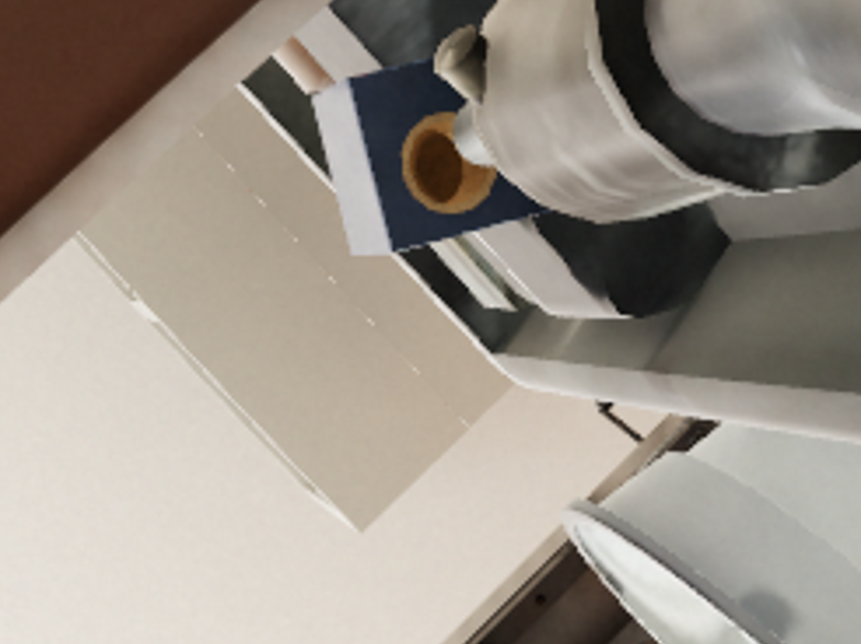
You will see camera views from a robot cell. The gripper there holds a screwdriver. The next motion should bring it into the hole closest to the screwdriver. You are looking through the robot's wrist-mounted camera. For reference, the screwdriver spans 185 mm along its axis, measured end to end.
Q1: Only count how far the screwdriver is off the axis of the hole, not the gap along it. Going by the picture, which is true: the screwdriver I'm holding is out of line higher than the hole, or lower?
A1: higher
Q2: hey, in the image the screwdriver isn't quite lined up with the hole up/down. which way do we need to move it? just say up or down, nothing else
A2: down
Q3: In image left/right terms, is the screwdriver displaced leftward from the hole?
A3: No
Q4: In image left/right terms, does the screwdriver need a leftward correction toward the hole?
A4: Yes
